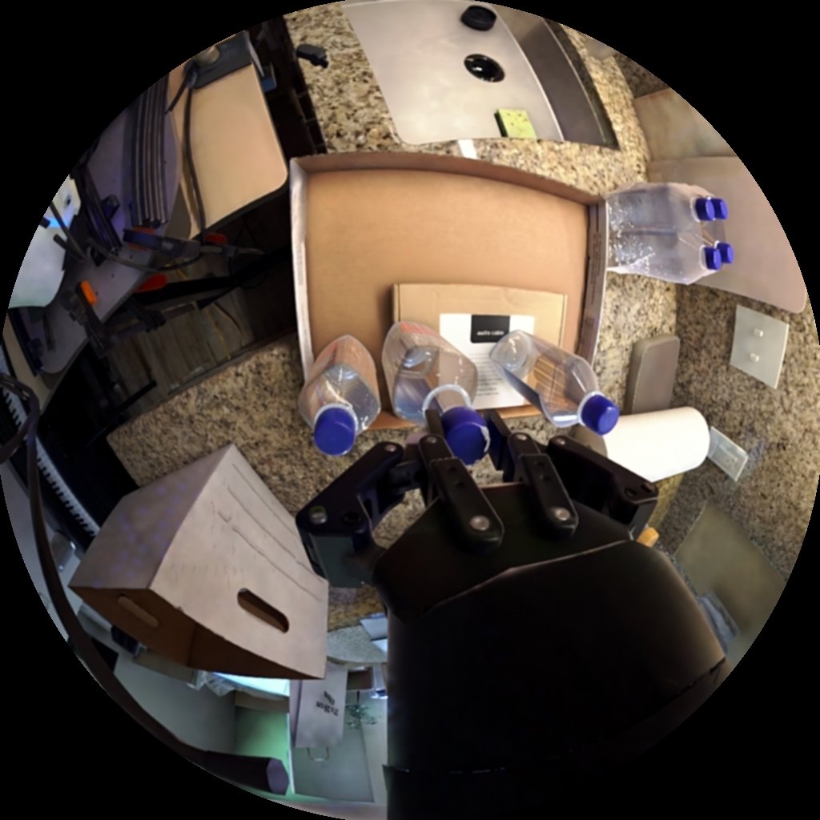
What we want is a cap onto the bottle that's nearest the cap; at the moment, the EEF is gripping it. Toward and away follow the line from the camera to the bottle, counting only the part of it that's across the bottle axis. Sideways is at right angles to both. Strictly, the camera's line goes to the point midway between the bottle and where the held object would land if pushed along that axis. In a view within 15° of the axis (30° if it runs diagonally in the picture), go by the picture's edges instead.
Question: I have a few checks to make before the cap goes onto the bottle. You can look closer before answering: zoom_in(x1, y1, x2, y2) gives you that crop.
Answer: zoom_in(410, 370, 510, 470)
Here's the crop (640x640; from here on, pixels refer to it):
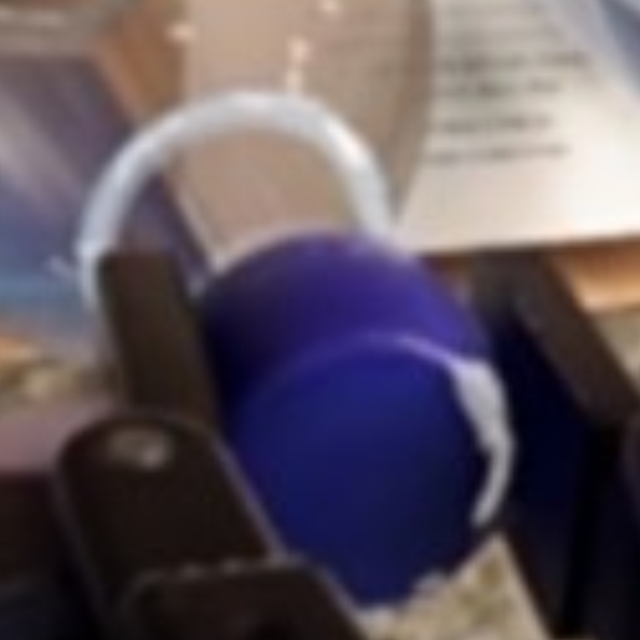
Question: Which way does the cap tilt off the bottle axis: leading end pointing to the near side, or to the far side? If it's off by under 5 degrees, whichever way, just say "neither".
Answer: far side
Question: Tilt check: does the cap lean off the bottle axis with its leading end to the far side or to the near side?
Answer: far side
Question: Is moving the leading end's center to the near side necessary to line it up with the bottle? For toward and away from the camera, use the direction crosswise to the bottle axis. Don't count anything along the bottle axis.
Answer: yes
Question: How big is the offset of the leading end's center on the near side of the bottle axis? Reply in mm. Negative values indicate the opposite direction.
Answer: -3
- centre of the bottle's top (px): (287, 328)
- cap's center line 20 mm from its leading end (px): (362, 475)
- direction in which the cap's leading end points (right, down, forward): [-0.04, -0.38, 0.93]
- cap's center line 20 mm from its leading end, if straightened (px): (387, 490)
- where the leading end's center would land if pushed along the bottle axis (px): (302, 348)
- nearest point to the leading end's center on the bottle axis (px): (302, 351)
